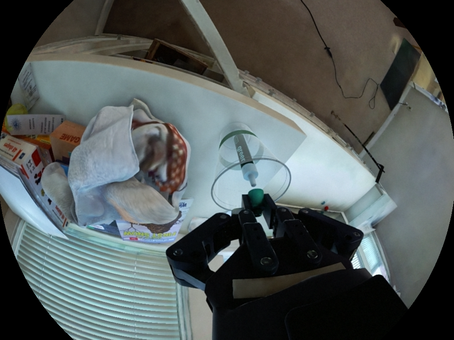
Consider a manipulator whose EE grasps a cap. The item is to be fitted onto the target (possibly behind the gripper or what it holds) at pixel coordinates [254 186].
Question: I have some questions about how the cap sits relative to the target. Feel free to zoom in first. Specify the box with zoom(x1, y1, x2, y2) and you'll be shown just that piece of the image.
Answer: zoom(200, 140, 300, 240)
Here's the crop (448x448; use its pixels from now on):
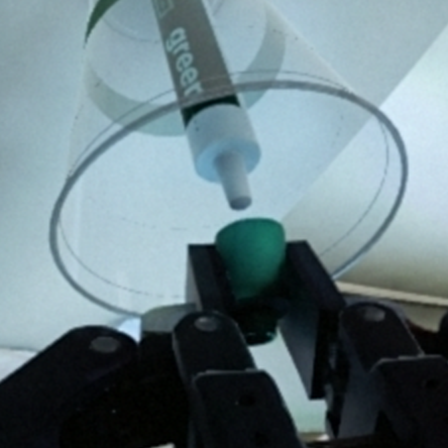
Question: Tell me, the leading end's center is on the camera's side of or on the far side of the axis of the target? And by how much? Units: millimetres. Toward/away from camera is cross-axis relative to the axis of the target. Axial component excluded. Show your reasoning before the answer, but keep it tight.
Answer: Leading end at (248, 232), target at (242, 207)
Gap along the axis ≈ 4.6 mm
Pushed straight on, it lands at (244, 218)
Its miss has a component of 10.7 px away from the camera
Scale that way ≈ 2.43 px/mm
Offset = 10.7 / 2.43 = 4.4 mm
So: far side, 4.4 mm
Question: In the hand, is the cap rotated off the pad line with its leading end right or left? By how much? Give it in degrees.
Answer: right, 2°
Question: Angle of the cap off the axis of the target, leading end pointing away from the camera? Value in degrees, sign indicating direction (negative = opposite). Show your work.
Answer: If it were straight, the cap would be seen about 55° from end-on
It's seen about 62° from end-on
Its tail end leans 62 - 55 = 7° away from the camera, so its leading end points towards the camera
So: -7
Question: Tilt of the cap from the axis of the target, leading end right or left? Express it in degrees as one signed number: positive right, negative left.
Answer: +12
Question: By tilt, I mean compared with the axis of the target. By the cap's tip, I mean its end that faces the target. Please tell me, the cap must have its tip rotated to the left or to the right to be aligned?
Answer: To the left.
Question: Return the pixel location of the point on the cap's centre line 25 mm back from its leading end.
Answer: (254, 329)
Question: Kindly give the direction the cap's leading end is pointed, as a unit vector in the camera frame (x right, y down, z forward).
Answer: [0.03, -0.81, 0.58]
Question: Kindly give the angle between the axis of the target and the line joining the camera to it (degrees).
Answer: 53°
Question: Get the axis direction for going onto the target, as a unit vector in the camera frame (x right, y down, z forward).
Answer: [-0.13, -0.69, 0.71]
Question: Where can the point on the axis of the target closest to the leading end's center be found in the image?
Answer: (247, 222)
